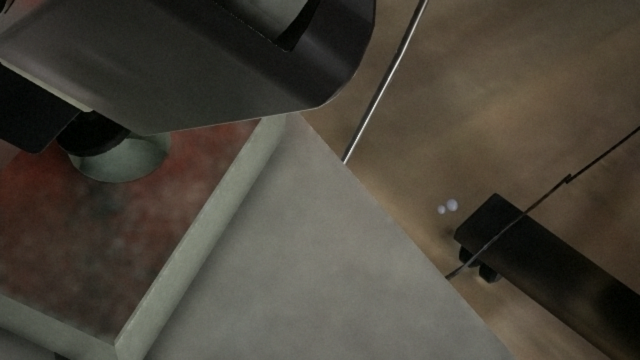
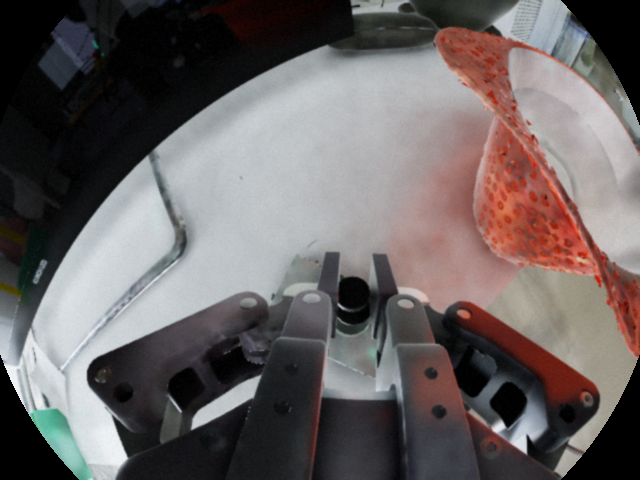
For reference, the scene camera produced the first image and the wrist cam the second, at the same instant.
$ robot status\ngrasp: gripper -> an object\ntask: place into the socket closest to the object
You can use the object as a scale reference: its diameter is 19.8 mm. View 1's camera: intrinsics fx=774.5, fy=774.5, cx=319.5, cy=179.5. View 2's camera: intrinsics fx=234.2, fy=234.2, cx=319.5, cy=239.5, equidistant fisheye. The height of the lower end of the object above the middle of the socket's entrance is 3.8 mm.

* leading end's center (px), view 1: x=99, y=124
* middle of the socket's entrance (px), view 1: x=119, y=142
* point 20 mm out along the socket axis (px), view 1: x=108, y=81
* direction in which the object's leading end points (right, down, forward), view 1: [0.24, 0.58, 0.78]
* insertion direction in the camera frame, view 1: [-0.08, 0.60, 0.79]
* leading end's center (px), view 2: x=353, y=308
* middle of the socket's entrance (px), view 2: x=350, y=315
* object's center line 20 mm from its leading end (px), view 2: x=352, y=293
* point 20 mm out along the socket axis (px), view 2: x=348, y=316
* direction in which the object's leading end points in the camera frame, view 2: [0.15, 0.59, 0.79]
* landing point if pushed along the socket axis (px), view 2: x=353, y=308
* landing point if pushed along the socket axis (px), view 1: x=102, y=135

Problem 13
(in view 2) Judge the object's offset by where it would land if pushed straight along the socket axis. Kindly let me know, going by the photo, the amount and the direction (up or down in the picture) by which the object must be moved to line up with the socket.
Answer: Down, 4.2 mm

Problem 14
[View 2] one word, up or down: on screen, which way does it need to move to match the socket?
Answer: down

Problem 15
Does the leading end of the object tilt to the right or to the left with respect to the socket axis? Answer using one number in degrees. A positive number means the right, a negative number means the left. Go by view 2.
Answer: 0

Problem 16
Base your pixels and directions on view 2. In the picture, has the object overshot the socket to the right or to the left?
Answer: It has overshot to the right.

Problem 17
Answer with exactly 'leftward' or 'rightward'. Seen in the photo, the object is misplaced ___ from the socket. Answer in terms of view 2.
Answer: rightward

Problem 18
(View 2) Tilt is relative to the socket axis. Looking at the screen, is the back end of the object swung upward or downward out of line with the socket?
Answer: upward

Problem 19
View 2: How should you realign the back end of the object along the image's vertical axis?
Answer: Tilt it down

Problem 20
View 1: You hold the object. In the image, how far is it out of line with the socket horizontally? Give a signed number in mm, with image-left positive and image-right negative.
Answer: +3.6 mm

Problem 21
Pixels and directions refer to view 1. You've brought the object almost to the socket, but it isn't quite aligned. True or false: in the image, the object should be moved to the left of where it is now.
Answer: False
